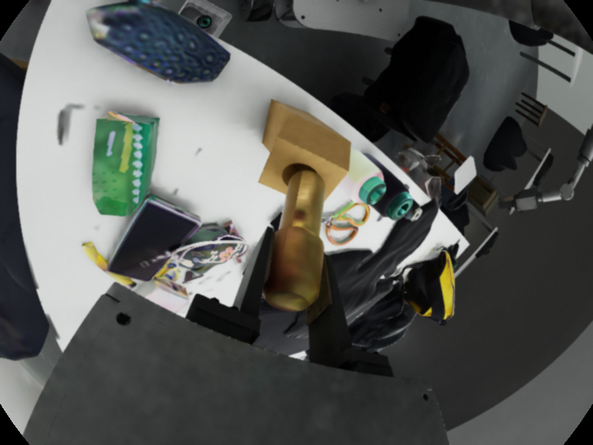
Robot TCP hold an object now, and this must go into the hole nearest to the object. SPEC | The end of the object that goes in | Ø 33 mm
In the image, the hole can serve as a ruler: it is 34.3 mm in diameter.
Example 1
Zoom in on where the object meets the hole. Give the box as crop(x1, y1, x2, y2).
crop(220, 100, 420, 300)
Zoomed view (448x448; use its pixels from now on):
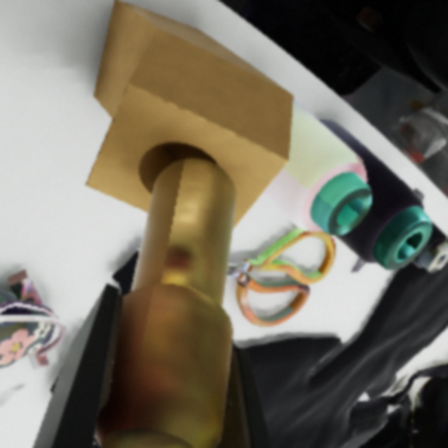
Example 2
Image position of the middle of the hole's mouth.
(180, 176)
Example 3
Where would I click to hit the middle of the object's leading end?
(195, 191)
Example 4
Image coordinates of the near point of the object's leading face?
(205, 158)
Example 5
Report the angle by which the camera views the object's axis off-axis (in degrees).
35
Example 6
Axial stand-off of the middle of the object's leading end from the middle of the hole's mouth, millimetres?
3.3 mm
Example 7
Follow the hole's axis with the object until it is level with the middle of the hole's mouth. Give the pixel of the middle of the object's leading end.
(197, 186)
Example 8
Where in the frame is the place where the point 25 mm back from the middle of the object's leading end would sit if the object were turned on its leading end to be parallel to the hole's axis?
(183, 237)
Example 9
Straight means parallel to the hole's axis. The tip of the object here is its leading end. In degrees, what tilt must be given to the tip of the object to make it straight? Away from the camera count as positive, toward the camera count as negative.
-9°
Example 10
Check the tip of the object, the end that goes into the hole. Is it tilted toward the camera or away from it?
Away from it
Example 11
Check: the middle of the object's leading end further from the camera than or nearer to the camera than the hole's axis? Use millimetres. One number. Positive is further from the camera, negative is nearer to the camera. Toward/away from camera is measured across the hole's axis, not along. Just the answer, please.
2.6
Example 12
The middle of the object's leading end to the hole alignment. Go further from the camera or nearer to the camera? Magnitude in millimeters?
2.6 mm nearer
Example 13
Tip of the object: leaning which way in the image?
Left
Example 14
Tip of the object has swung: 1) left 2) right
1
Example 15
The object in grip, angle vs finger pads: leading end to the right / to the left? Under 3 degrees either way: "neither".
neither
